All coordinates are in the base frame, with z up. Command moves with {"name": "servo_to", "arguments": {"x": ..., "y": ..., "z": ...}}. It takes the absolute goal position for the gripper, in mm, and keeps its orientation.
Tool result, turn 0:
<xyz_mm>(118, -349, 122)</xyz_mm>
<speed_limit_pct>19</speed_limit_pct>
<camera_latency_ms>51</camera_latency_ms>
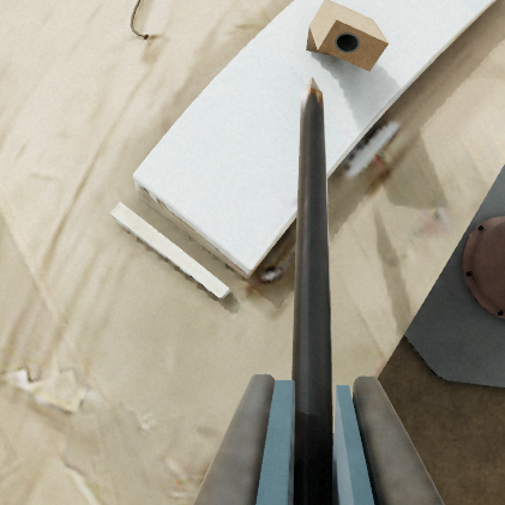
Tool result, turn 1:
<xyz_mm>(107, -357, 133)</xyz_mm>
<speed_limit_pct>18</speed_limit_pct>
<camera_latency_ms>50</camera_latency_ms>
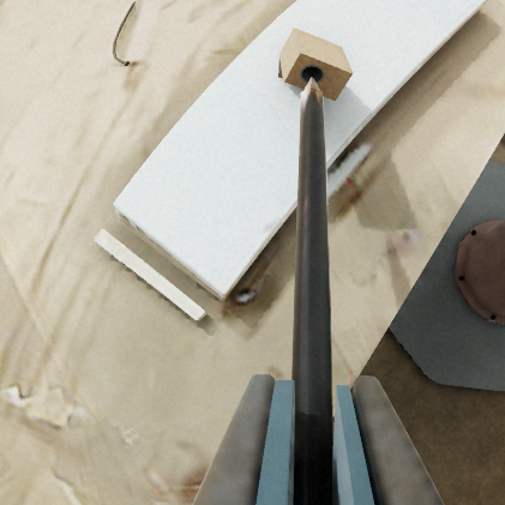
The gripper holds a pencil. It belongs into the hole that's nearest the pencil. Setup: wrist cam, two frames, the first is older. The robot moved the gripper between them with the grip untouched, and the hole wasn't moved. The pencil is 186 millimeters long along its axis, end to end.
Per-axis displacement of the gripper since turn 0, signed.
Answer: (-11, -8, 11)
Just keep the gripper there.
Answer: {"name": "servo_to", "arguments": {"x": 107, "y": -357, "z": 133}}
